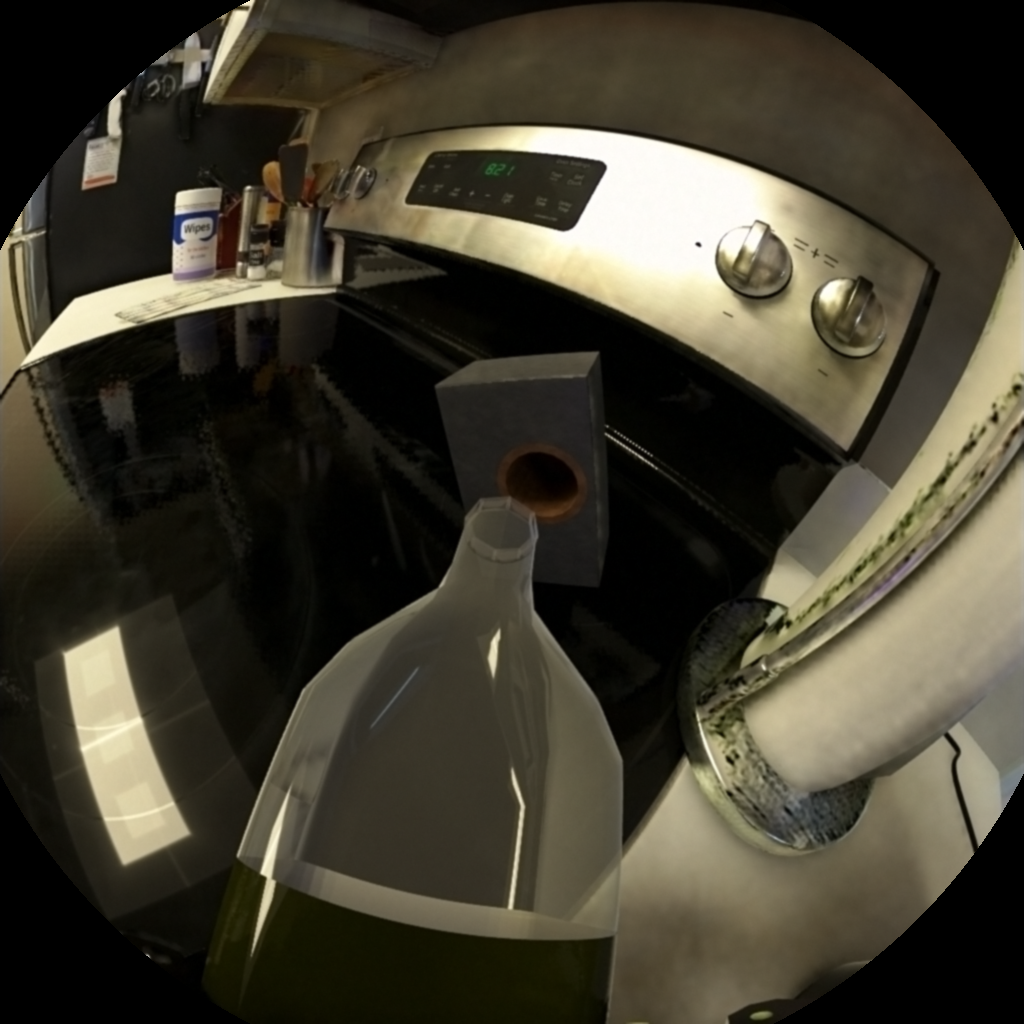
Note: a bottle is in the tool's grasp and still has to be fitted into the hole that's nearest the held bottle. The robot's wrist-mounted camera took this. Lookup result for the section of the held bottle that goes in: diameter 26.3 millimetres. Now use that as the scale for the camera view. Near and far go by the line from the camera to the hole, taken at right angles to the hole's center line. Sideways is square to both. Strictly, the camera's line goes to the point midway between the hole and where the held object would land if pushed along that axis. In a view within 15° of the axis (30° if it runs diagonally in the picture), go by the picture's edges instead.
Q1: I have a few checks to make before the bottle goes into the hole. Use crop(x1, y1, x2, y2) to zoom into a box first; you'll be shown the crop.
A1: crop(220, 260, 670, 710)
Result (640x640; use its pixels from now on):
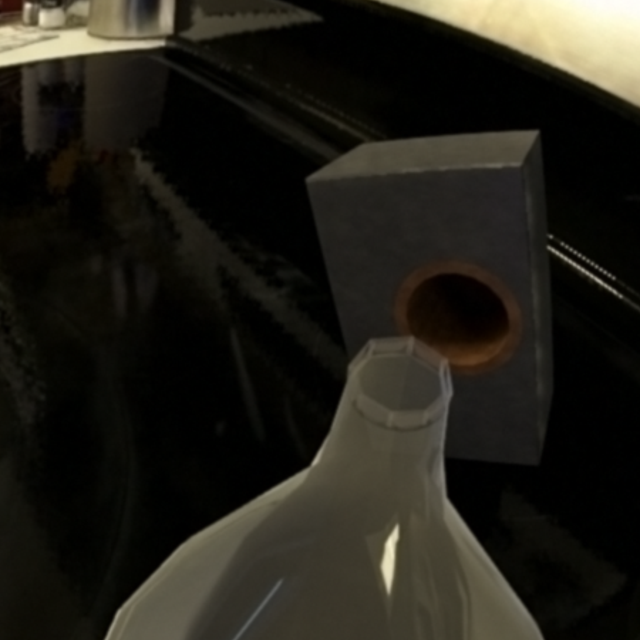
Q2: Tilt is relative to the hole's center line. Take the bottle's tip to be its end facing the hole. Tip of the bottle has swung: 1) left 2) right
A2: 1
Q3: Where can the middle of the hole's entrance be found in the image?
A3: (456, 321)
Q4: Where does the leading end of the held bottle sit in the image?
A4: (401, 377)
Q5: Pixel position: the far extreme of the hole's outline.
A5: (437, 358)
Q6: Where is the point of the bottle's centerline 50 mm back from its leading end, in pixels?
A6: (362, 553)
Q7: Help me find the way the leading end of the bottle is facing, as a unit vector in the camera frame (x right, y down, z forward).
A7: [0.12, -0.60, 0.79]
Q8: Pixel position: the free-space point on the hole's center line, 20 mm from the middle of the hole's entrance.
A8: (438, 359)
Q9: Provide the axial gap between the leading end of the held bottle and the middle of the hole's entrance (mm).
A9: 34 mm
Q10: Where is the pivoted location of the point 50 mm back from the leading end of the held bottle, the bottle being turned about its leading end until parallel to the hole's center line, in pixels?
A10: (312, 538)
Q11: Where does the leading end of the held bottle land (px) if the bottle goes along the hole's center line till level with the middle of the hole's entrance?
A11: (438, 310)
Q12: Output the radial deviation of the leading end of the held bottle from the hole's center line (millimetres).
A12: 6 mm
